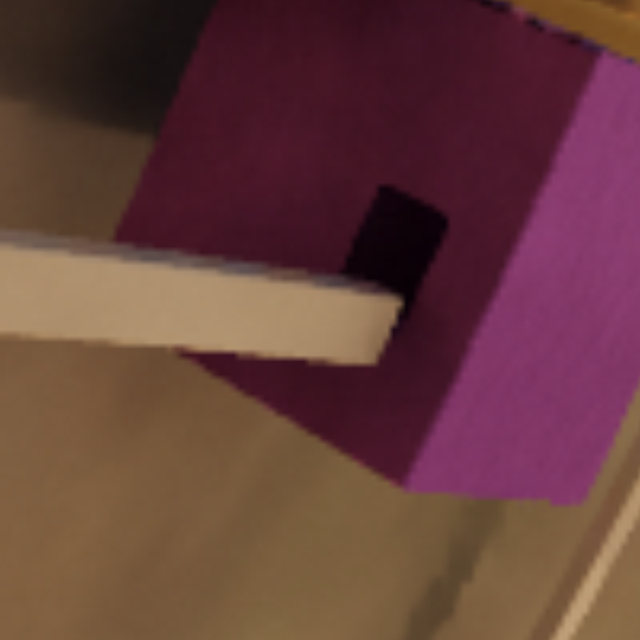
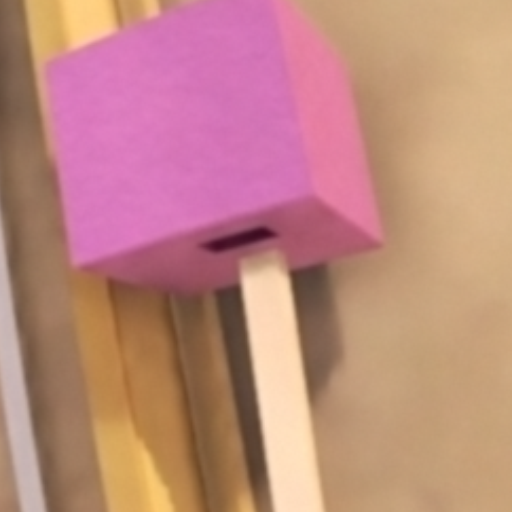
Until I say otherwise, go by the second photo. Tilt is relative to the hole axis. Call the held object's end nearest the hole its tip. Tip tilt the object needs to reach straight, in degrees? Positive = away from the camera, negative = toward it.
-5°
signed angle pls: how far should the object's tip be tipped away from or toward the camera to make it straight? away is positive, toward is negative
-5°
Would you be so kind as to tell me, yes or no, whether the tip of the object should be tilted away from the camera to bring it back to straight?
No
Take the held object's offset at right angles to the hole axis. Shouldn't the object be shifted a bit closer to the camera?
No
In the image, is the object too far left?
No
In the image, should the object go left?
Yes
